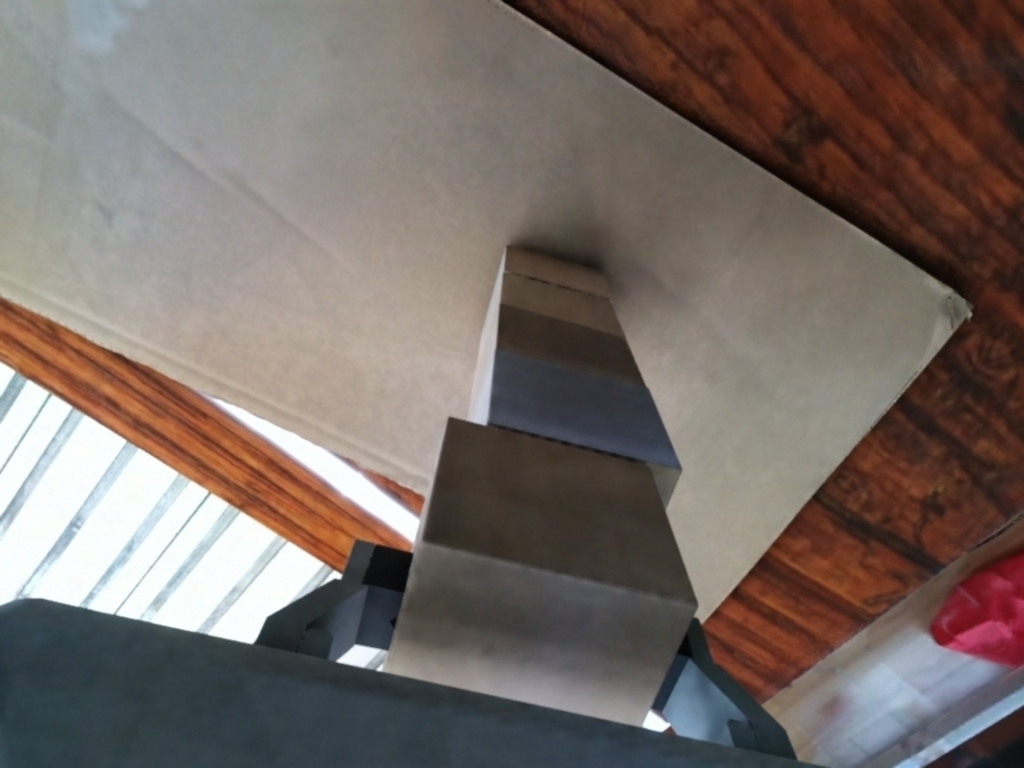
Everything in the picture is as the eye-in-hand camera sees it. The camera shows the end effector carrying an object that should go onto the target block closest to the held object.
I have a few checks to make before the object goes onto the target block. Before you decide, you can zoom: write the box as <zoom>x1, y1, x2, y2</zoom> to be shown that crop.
<zoom>310, 288, 790, 768</zoom>
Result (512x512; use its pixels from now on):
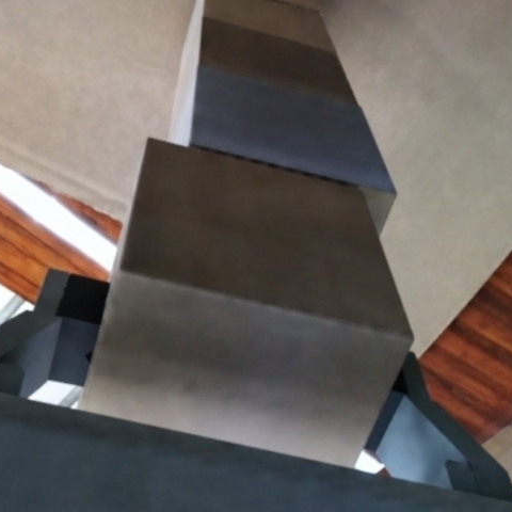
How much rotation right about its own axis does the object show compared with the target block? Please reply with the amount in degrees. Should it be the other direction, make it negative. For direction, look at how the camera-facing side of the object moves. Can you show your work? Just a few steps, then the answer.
Across its leading end, its midline runs from [120, 232] to [326, 281]
Matched to the target block, that would run from [120, 233] to [326, 280]
So it's rolled about 1° right
So: 1
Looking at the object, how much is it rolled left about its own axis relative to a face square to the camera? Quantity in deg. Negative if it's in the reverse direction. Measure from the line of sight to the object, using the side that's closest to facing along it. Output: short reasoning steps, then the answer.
Across its leading end, its midline runs from [120, 232] to [326, 281]
Square to the camera, that would run from [118, 259] to [332, 255]
So it's rolled about 17° right
So: -17
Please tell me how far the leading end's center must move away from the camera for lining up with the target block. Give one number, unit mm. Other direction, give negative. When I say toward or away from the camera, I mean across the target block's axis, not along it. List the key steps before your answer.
Leading end at [225, 257], target block at [262, 260]
Gap along the axis ≈ 3.3 mm
Pushed straight on, it lands at [225, 250]
Its miss has a component of 11.5 px toward the camera
Scale that way ≈ 3.0 px/mm
Offset = 11.5 / 3.0 = 3.8 mm
So: 3.8
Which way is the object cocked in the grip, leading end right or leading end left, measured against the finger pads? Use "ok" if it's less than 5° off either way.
ok
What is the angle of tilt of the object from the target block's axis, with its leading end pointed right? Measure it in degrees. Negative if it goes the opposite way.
-1
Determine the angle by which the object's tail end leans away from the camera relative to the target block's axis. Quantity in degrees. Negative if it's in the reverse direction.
-1
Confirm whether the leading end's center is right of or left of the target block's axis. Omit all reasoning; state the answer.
Left
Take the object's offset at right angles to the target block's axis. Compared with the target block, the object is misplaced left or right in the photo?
Left
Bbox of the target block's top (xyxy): [136, 141, 399, 364]
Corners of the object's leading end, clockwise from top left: [147, 135], [363, 189], [293, 364], [97, 320]
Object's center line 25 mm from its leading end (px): [226, 315]
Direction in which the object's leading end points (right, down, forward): [0.00, -0.38, 0.93]
